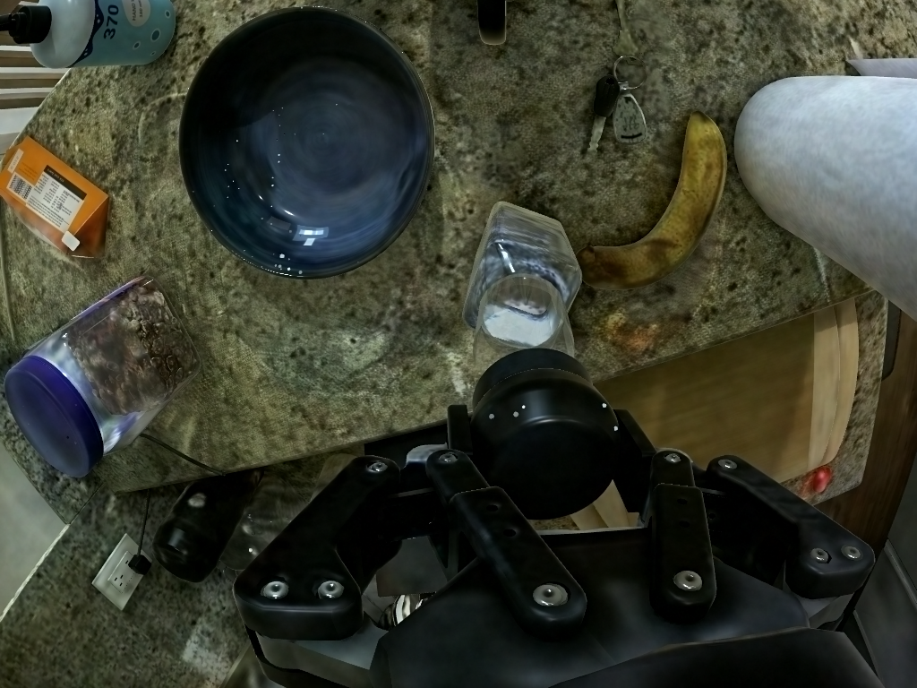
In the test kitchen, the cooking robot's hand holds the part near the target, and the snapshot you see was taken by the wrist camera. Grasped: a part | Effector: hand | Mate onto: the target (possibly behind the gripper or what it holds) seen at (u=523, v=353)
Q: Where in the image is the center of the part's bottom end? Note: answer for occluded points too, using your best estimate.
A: [533, 402]
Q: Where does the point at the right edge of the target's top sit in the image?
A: [573, 351]
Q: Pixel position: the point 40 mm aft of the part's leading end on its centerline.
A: [548, 472]
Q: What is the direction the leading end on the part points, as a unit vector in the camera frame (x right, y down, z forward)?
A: [0.01, -0.45, 0.89]
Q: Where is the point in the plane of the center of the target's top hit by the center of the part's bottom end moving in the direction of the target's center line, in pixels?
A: [531, 366]
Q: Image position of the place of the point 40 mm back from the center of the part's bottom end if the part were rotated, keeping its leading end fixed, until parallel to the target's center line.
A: [537, 474]
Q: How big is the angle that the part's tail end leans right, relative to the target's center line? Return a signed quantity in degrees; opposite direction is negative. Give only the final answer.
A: +5
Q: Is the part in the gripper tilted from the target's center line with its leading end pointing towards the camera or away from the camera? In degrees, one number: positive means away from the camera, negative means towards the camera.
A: +1
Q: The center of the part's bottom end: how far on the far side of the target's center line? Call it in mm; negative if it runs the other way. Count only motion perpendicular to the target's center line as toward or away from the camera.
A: +6.4
